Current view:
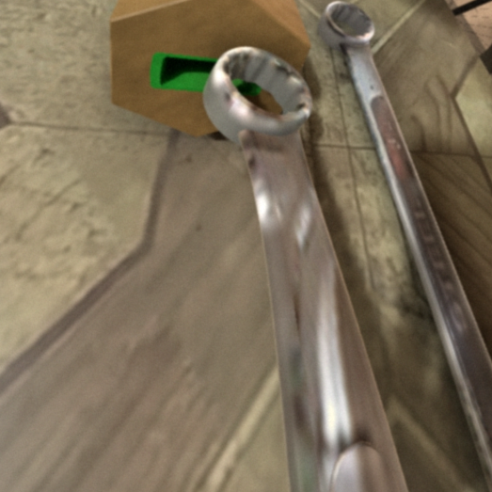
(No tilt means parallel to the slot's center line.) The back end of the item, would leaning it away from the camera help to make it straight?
Yes
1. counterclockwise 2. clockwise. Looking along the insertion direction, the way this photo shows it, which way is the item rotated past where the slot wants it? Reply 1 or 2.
2
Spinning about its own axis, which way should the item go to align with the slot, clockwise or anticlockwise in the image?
It should go anticlockwise.
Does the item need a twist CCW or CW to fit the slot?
It needs a 12° twist CCW.
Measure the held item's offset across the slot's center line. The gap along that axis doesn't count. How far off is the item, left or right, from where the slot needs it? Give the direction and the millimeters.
10.8 mm right
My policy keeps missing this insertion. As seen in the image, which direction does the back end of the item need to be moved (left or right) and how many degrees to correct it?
Left, 2 degrees
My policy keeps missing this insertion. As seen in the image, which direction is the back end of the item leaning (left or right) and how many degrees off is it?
Right, 2 degrees
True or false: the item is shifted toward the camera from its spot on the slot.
True
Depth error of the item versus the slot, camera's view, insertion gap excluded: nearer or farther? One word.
nearer
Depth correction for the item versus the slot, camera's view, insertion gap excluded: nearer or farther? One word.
farther
